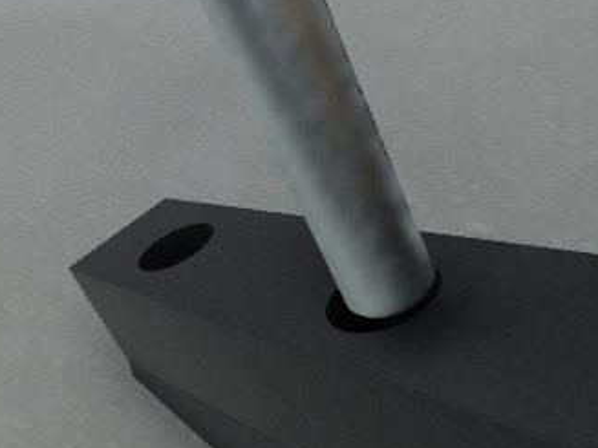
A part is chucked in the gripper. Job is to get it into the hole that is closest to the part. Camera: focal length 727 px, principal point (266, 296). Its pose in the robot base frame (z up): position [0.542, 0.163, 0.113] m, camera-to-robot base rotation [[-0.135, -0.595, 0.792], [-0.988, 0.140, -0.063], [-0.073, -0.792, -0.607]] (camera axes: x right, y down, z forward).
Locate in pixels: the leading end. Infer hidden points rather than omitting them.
(392, 292)

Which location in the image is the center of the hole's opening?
(382, 294)

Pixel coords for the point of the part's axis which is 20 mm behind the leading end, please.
(325, 142)

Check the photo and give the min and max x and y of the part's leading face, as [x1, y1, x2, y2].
[349, 265, 437, 322]

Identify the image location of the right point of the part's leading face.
(436, 274)

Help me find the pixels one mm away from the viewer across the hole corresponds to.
4.1

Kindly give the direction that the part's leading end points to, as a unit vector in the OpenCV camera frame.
[0.43, 0.78, 0.46]

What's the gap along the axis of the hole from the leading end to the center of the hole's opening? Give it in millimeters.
4.9 mm

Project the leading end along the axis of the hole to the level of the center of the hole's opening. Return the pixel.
(405, 325)

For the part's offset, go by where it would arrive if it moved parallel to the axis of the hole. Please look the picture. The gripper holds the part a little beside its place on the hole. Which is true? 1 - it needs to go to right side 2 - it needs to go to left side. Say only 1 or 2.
2

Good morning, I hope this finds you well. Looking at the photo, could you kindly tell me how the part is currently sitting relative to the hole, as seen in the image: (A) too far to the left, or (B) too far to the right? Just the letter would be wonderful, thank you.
B

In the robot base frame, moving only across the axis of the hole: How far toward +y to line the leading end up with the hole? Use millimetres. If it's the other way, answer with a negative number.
+0.6

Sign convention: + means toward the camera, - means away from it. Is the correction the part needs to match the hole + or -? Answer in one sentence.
The correction is -.

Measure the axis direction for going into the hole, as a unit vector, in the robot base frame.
[-0.14, -0.31, -0.94]

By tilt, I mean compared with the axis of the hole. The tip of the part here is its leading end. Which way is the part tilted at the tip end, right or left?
Right

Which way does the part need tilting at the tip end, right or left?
Left

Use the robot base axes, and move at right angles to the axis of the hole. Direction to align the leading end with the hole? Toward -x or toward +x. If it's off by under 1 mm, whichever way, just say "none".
+x

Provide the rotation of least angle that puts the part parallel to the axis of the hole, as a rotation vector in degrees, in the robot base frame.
[2, -1, 0]

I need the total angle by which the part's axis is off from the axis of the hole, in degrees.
2

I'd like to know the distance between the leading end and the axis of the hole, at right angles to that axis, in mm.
8.6
